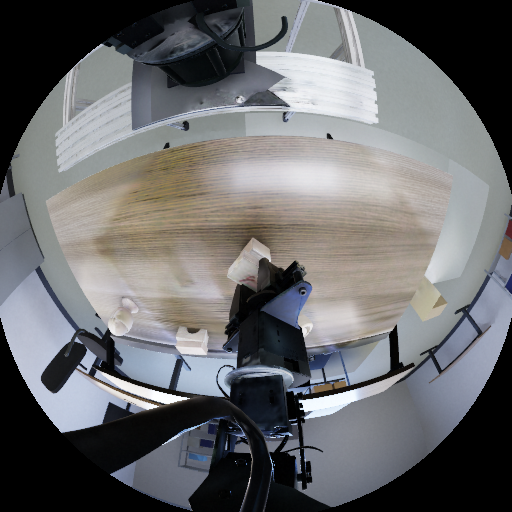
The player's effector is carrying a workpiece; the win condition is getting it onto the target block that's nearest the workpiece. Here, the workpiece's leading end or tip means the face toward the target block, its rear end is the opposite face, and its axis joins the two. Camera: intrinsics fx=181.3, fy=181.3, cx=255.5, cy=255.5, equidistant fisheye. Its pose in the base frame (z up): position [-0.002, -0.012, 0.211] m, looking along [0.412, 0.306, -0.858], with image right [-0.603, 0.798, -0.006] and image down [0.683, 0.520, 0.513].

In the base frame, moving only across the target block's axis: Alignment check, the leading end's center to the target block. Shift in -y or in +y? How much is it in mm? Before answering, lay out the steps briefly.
Move right ≈ -4.7 mm, along [-0.60, 0.80, 0.00]
Move away from the camera ≈ 2.0 mm, along [0.80, 0.60, 0.00]
y: -4.7 × 0.8 + 2.0 × 0.6 = -2.6 mm
Final answer: -y, 2.6 mm
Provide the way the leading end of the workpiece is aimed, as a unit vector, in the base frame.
[0.03, 0.00, -1.00]
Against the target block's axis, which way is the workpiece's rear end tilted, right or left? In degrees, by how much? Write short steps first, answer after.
Leading end at (258, 273)
10 mm back along its center line: (259, 279)
If it were straight, that would be at (259, 279)
The difference has a component of 0.1 px right
At about 0.97 px/mm, that's 0.1 / 0.97 = 0.1 mm
Its rear end leans asin(0.1 / 10) = 1° that way, so its leading end points left
Final answer: right, 1 degree
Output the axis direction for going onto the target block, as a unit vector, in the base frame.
[0.00, 0.00, -1.00]
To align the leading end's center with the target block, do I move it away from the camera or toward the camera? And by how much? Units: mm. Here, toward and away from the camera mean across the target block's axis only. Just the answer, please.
away, 2.0 mm
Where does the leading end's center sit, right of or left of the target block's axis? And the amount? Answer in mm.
right, 4.7 mm
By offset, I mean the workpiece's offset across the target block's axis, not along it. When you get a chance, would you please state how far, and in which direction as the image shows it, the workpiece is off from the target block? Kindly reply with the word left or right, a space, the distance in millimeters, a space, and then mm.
right 4.7 mm
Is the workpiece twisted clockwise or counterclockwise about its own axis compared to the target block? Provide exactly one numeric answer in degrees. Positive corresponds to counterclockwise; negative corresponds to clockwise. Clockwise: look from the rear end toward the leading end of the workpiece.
-1
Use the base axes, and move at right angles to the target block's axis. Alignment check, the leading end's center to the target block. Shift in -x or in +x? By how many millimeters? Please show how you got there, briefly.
Move right ≈ -4.7 mm, along [-0.60, 0.80, 0.00]
Move away from the camera ≈ 2.0 mm, along [0.80, 0.60, 0.00]
x: -4.7 × -0.6 + 2.0 × 0.8 = 4.4 mm
Final answer: +x, 4.4 mm
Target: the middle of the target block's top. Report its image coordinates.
(254, 262)
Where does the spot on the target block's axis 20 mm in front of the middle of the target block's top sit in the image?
(254, 272)
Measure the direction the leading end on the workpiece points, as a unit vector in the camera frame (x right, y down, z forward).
[-0.01, -0.49, 0.87]
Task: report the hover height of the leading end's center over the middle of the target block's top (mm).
25.1 mm
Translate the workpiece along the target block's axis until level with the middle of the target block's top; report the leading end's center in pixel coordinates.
(258, 261)
